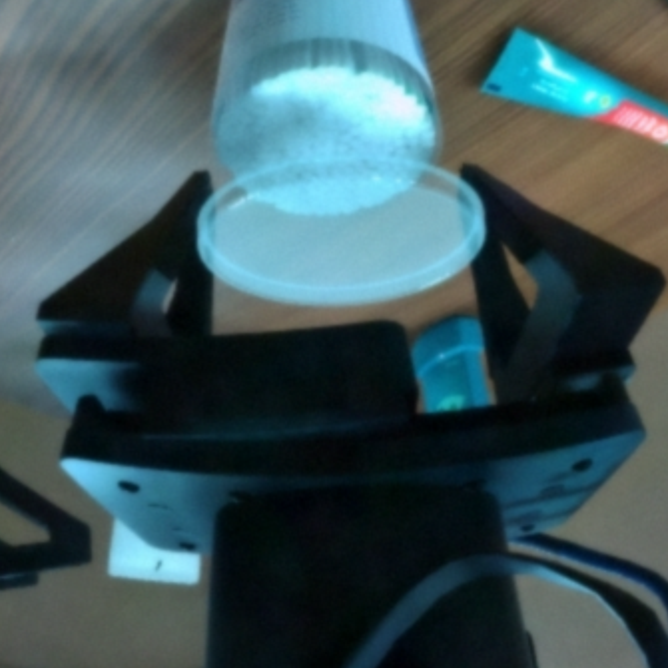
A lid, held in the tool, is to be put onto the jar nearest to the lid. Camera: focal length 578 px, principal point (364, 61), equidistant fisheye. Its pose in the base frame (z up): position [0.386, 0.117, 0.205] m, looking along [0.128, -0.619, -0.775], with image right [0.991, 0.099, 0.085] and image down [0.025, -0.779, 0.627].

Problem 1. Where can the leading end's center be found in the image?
(341, 235)
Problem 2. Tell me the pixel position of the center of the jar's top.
(326, 152)
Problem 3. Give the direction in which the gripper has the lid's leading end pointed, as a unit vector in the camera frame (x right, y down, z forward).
[-0.07, -0.71, 0.70]
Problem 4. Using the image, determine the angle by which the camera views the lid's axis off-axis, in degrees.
62.4
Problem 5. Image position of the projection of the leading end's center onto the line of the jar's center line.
(331, 236)
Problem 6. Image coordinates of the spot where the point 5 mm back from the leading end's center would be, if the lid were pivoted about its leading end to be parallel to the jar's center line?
(342, 250)
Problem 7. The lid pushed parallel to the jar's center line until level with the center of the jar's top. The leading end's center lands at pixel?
(335, 152)
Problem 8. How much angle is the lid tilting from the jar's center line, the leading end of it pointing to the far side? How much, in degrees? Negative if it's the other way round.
-6.3
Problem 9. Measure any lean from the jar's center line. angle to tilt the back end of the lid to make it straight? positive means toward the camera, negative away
+6.3°
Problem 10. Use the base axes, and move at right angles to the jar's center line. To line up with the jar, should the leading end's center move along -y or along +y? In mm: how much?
0.1 mm -y
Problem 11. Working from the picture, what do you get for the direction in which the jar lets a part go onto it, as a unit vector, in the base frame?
[0.00, 0.00, -1.00]
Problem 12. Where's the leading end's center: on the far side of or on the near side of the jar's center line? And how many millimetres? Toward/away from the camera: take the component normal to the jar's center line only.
0.2 mm to the far side
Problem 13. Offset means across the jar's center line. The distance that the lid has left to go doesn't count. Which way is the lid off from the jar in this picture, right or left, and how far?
Right, 2.9 mm
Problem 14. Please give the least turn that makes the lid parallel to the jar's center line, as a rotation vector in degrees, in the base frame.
[-6, 0, 0]
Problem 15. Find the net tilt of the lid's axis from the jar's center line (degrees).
6.3
